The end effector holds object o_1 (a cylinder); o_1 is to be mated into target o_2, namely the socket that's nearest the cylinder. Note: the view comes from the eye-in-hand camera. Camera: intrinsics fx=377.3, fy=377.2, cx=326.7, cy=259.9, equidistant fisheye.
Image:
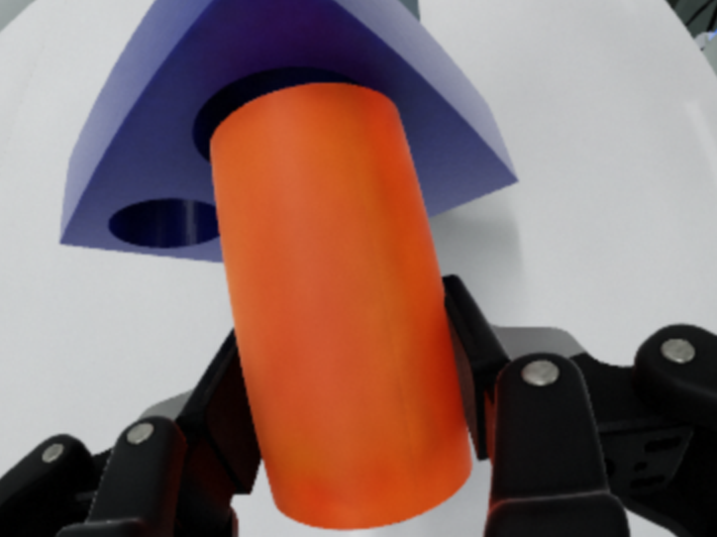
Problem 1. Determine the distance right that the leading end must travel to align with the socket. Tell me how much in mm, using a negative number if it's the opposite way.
-4
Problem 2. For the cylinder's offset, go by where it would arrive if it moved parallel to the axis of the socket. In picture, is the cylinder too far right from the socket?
Yes
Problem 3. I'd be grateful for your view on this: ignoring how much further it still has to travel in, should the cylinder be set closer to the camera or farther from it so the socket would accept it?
farther
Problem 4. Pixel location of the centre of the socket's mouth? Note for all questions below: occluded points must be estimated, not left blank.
(286, 132)
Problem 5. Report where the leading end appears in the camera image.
(305, 137)
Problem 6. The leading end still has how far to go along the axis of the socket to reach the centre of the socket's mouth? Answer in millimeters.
4 mm
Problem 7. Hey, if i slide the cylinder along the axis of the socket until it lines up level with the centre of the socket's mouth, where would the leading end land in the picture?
(303, 124)
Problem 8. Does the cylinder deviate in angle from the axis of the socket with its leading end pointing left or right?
Left
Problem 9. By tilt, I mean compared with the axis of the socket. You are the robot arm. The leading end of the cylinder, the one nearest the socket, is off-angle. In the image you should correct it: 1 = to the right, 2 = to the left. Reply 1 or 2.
1
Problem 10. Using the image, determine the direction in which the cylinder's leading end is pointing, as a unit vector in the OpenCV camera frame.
[-0.19, -0.97, 0.14]
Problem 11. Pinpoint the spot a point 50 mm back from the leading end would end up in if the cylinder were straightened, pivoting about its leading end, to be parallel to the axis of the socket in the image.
(341, 352)
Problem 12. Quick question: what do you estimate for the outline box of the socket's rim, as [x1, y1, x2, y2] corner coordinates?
[192, 66, 377, 178]
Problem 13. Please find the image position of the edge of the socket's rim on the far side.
(294, 176)
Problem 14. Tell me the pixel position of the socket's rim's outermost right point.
(377, 120)
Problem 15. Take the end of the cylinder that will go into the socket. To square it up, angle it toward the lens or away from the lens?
Away from the lens
